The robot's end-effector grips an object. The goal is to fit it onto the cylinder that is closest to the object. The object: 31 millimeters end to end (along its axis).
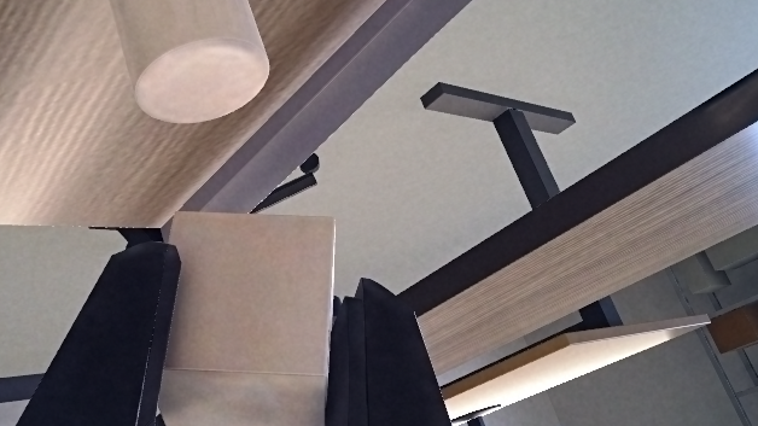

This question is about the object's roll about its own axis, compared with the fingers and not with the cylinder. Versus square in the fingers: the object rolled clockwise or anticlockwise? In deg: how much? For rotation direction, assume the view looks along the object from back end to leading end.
Anticlockwise, 13°
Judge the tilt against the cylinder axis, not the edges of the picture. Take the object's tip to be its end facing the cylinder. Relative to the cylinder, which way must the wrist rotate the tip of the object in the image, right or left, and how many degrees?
Left, 20 degrees
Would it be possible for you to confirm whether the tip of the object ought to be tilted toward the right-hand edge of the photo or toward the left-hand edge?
It ought to be tilted toward the left-hand edge.
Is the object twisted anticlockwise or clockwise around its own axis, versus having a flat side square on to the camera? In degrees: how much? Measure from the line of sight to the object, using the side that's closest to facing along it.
Anticlockwise, 8°
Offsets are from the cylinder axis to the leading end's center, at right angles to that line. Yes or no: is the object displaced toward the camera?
Yes
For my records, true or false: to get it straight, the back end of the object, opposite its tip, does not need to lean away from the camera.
False
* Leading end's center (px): (259, 260)
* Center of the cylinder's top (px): (204, 85)
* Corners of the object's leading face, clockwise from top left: (173, 209), (335, 215), (333, 303), (195, 297)
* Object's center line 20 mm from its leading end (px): (248, 352)
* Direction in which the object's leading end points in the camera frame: [0.07, -0.81, 0.58]
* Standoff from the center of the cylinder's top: 43 mm
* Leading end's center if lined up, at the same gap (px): (259, 264)
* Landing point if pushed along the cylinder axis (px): (203, 79)
